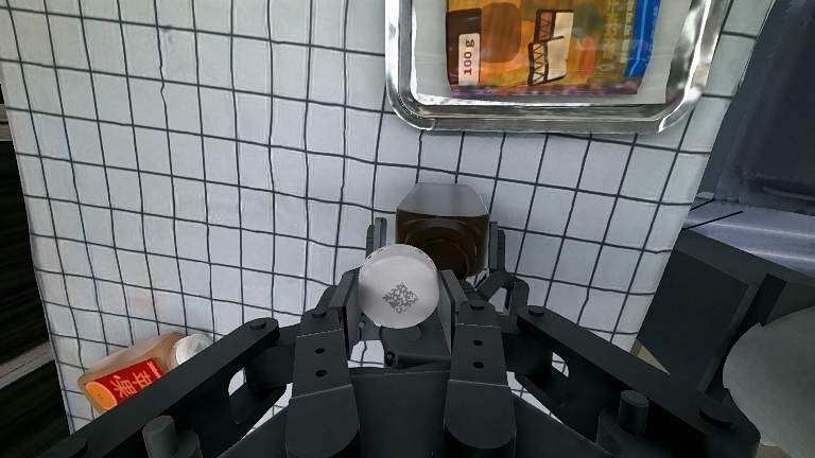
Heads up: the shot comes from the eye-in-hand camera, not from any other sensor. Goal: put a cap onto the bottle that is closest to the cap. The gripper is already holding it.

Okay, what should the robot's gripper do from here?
Tilt the cap's back end 9° left and 3° to the near side, pivoting on its leading end. Shift the cap 19.9 mm right. Then slide it straight on.
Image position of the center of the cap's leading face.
(398, 280)
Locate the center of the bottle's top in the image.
(439, 267)
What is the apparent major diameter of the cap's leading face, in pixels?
80 px
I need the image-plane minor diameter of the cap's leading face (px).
70 px
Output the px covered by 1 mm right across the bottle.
1.8
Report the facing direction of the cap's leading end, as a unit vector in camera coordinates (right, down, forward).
[-0.04, -0.35, 0.94]
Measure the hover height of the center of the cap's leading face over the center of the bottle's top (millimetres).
23.7 mm
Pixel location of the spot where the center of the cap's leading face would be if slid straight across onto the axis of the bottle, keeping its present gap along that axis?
(439, 286)
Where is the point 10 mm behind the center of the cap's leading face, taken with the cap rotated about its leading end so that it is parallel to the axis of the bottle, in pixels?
(395, 289)
